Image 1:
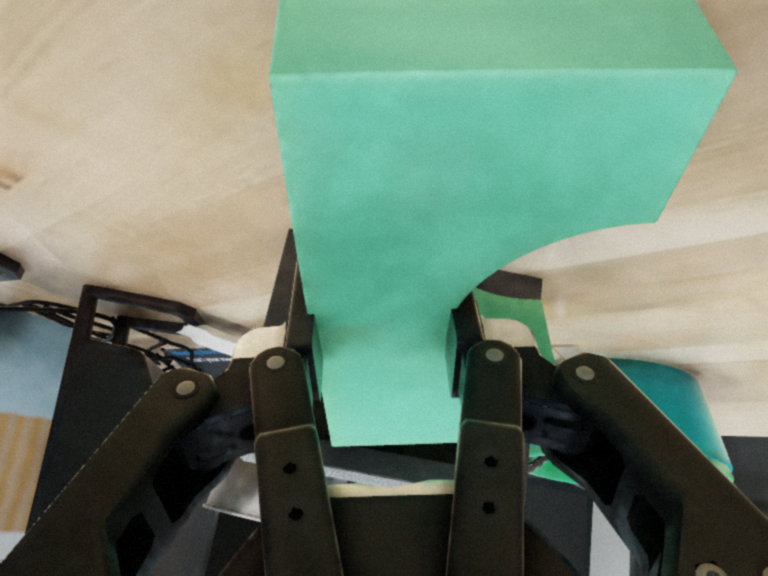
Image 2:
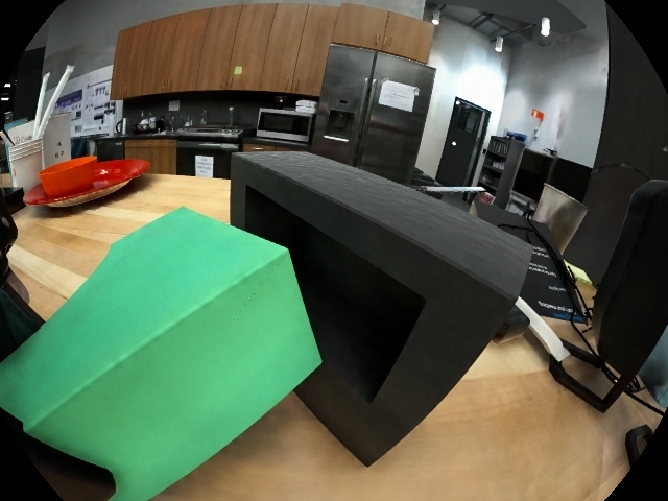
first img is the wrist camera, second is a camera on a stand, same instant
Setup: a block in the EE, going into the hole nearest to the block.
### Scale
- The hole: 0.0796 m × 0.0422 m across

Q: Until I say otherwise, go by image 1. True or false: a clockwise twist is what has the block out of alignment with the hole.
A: False
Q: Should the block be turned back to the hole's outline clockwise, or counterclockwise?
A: clockwise
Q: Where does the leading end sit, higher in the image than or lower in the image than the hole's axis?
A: Lower
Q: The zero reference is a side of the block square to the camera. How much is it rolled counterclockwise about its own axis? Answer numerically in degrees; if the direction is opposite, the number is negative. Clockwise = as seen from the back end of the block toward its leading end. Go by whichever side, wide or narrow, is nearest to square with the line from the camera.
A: +12
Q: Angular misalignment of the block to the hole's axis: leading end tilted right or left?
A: Right
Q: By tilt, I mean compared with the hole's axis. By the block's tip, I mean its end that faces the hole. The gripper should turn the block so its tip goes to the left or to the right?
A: So the tip goes to the left.
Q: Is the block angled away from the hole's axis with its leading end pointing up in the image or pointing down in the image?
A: Down
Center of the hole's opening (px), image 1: (387, 396)
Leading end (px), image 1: (431, 396)
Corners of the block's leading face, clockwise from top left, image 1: (333, 356), (522, 351), (539, 441), (331, 447)
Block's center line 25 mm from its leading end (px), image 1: (436, 364)
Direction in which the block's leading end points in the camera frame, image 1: [-0.01, 0.59, 0.81]
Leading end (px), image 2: (233, 268)
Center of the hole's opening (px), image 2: (296, 281)
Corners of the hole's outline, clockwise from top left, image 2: (245, 183), (426, 299), (370, 404), (245, 272)
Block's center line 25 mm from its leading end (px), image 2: (170, 308)
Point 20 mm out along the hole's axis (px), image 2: (239, 300)
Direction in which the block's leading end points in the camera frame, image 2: [0.66, -0.47, 0.59]
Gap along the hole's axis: 15 mm
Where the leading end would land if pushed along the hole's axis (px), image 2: (272, 257)
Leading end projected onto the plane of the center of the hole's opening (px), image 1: (425, 404)
